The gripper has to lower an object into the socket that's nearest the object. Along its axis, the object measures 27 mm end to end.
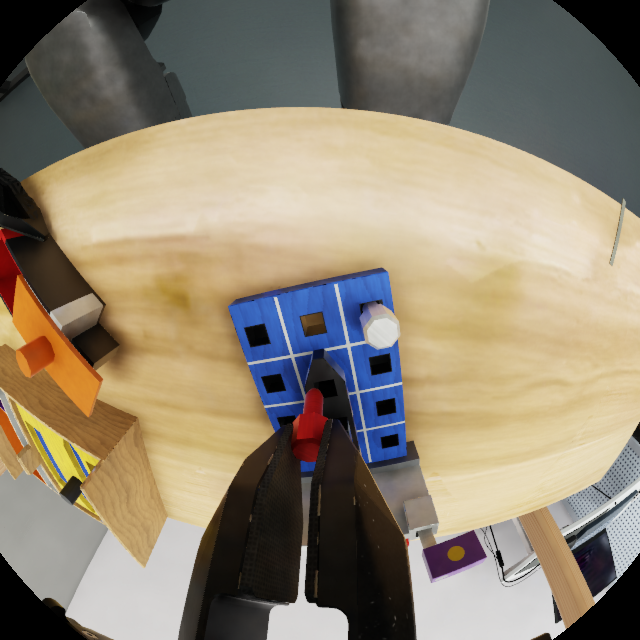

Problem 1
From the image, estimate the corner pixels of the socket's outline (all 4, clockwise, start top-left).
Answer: (312, 382), (333, 378), (337, 395), (317, 399)

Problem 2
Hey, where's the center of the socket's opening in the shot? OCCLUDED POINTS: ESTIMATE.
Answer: (325, 389)

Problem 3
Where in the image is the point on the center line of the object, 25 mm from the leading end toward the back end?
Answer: (310, 447)

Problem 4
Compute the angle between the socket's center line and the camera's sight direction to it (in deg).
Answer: 34°

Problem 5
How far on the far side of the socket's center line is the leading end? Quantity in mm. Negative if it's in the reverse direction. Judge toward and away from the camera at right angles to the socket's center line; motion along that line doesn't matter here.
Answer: -1

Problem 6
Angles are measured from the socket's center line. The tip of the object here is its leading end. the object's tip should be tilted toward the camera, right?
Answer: no

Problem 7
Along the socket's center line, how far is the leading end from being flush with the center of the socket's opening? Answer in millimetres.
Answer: 3 mm

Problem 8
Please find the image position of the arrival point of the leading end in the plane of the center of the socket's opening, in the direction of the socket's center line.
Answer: (314, 387)

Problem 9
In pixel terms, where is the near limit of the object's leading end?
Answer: (314, 386)

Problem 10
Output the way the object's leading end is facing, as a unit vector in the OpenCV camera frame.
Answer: [0.04, -0.43, 0.90]

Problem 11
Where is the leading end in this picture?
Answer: (314, 392)
